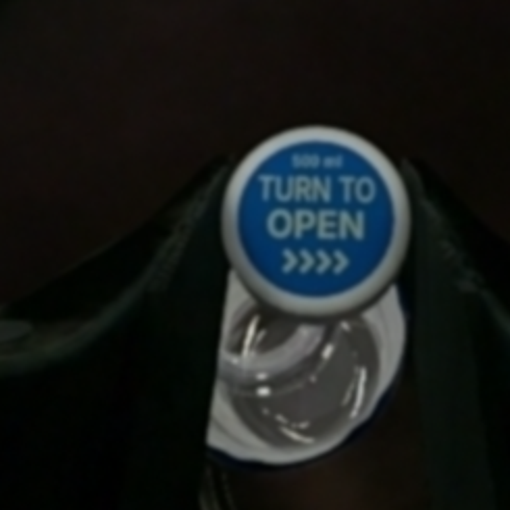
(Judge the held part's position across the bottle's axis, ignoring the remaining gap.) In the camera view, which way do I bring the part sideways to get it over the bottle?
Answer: To the left
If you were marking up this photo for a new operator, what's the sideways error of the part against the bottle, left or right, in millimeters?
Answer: Right, 12 mm
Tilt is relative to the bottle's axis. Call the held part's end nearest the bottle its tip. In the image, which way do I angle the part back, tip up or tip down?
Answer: Tip down
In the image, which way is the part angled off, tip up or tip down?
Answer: Tip up
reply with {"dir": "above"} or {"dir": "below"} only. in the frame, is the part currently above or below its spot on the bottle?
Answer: {"dir": "above"}
